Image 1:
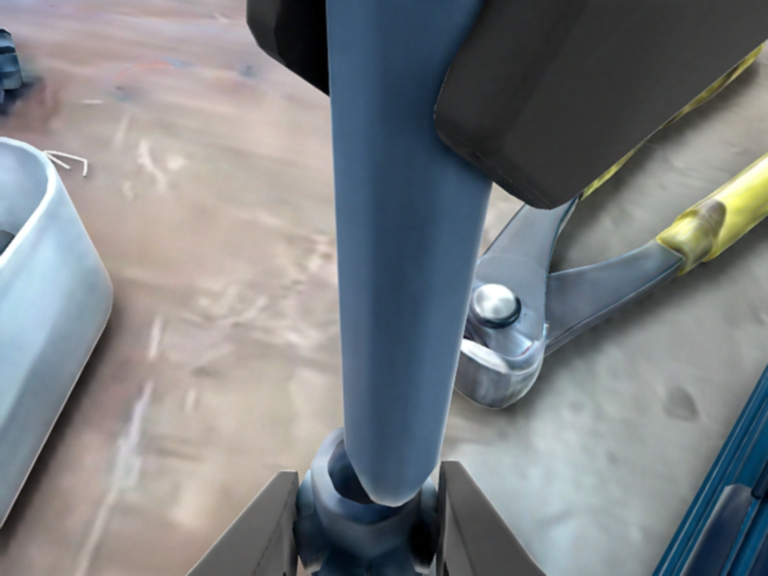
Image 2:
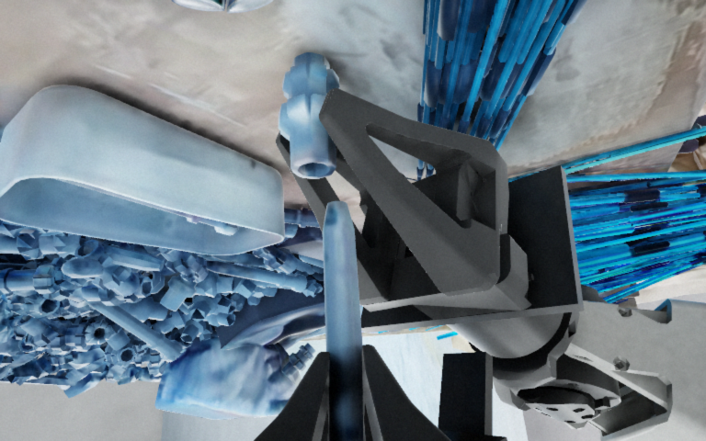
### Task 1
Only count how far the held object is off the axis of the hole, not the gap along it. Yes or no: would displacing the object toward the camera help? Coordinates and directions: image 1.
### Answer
No

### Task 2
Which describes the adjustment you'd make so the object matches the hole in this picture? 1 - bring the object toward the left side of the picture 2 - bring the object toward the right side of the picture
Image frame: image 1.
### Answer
1

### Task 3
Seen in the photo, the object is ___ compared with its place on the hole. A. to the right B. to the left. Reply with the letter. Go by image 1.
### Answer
A
